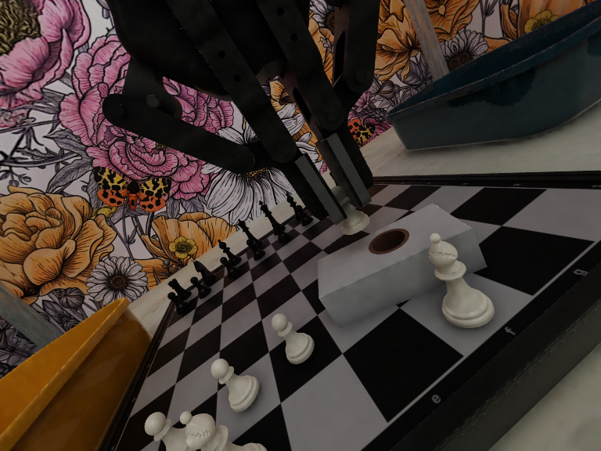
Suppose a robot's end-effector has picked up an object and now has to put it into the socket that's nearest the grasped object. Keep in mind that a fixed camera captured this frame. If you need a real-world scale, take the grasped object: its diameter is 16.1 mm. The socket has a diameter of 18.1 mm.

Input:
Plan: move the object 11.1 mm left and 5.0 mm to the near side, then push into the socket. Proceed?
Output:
No. That move goes the wrong way. Shift the object 11.1 mm right and 5.0 mm to the near side. Then push it straight in.
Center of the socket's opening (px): [388, 240]
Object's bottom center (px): [356, 226]
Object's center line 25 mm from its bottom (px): [334, 188]
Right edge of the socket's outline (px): [404, 233]
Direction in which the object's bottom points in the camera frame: [0.53, 0.79, 0.30]
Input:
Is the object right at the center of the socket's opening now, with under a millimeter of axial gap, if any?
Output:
No
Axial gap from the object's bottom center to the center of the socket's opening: 13.6 mm
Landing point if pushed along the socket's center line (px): [367, 245]
